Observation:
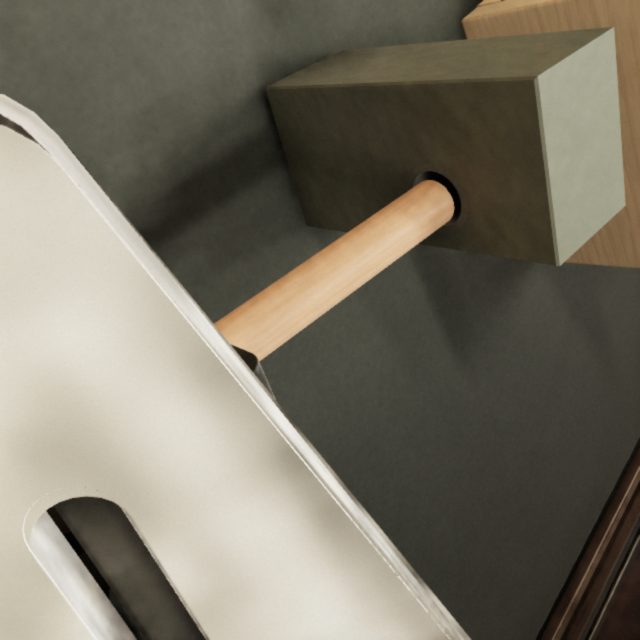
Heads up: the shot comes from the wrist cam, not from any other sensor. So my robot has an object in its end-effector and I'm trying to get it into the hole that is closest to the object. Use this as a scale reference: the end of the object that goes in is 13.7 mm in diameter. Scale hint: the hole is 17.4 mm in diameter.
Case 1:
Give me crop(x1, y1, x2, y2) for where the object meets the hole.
crop(300, 110, 530, 340)
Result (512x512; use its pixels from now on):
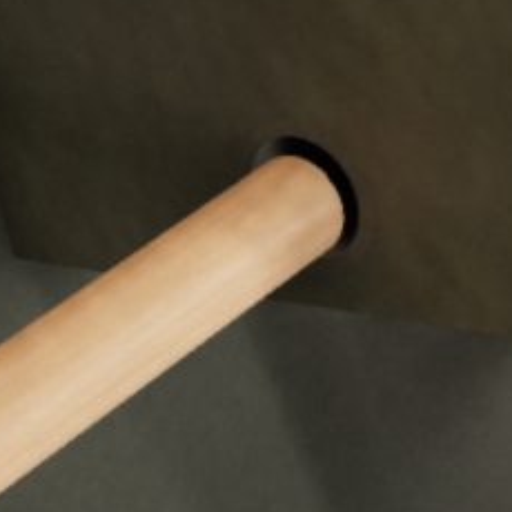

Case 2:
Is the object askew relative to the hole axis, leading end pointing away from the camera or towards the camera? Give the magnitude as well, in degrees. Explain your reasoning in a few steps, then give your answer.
Leading end at x=307, y=199
50 mm back along its center line: x=32, y=395
If it were straight, that would be at x=43, y=387
The difference has a component of 14.4 px away from the camera
At about 4.73 px/mm, that's 14.4 / 4.73 = 3.0 mm
Its back end leans asin(3.0 / 50) = 3° that way, so its leading end points towards the camera
=> Towards, 3°

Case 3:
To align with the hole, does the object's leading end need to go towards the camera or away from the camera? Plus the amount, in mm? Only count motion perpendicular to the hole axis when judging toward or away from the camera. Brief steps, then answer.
Leading end at x=307, y=199, hole at x=303, y=198
Gap along the axis ≈ 2.0 mm
Pushed straight in, it lands at x=316, y=192
Its miss has a component of 14.0 px towards the camera
Scale that way ≈ 5.47 px/mm
Offset = 14.0 / 5.47 = 2.6 mm
=> Away, 2.6 mm
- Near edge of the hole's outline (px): x=343, y=169
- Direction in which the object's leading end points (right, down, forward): [0.71, -0.53, 0.47]
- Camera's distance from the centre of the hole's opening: 22.2 cm
